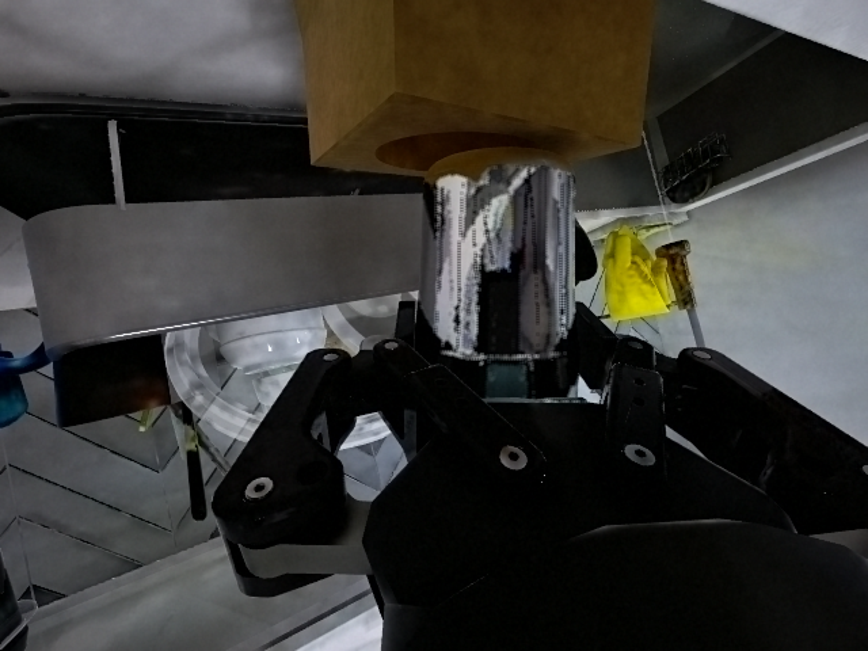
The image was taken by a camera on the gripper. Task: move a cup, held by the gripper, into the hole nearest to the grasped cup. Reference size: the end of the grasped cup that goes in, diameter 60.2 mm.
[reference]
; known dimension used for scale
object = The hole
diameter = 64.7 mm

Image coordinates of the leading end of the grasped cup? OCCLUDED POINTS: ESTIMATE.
(497, 168)

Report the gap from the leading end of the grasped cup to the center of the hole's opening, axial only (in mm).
5

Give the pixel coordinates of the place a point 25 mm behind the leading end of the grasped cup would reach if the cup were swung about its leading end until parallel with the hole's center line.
(495, 233)

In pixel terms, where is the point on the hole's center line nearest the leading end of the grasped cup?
(457, 169)

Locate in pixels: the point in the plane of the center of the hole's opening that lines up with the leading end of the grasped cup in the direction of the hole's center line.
(497, 154)

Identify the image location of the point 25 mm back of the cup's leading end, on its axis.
(495, 233)

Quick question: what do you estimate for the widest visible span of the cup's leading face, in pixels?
141

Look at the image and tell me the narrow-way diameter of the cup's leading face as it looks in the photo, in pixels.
40

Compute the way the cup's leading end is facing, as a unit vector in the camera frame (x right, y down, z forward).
[0.00, -0.99, -0.13]

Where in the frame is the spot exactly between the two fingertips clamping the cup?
(485, 314)

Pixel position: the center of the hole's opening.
(457, 156)

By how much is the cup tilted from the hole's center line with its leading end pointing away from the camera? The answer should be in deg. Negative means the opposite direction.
4.5

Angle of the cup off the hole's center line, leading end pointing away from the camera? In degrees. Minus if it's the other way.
4.5

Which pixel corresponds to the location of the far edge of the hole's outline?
(460, 172)

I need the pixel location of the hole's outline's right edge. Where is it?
(541, 154)

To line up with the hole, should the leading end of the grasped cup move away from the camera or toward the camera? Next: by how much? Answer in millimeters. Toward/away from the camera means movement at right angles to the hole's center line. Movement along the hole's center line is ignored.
Can't tell exactly from this view: somewhere between 5 mm toward and 5 mm away. A closer look or another angle would help.
